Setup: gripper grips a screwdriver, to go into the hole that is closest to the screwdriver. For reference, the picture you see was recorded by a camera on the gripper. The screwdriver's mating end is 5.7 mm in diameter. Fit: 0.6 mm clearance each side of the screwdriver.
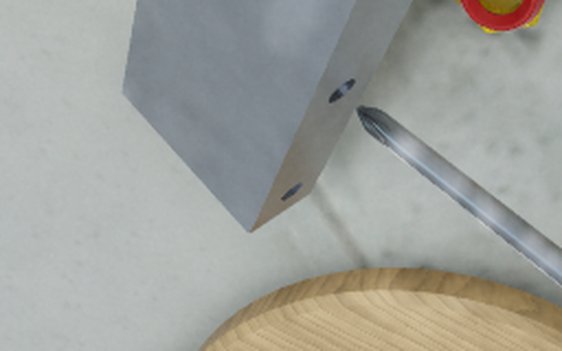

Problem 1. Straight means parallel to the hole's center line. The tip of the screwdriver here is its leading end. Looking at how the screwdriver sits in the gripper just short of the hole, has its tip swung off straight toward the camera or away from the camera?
Its tip has swung 22° away from the camera.

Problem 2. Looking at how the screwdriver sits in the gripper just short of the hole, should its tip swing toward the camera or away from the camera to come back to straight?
Its tip should swing 22° toward the camera.

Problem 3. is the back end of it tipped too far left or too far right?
right

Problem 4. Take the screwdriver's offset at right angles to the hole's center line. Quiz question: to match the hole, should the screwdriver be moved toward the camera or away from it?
Toward it

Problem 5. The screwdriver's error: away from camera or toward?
Away from the camera.
